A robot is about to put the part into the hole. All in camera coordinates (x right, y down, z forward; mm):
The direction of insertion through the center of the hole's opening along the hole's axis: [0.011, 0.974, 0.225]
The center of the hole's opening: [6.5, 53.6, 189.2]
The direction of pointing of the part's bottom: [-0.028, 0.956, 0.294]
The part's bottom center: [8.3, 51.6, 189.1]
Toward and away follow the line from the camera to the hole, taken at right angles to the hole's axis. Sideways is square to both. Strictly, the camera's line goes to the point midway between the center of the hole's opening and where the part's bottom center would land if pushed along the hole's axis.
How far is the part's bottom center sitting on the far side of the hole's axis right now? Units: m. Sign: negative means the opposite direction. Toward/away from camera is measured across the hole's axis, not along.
+0.0004
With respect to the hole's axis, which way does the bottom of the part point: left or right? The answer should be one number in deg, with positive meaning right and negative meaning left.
-2.4
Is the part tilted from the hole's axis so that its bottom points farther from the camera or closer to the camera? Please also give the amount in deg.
Farther, 4.0 degrees
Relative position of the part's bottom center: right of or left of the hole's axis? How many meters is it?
Right, 0.0017 m
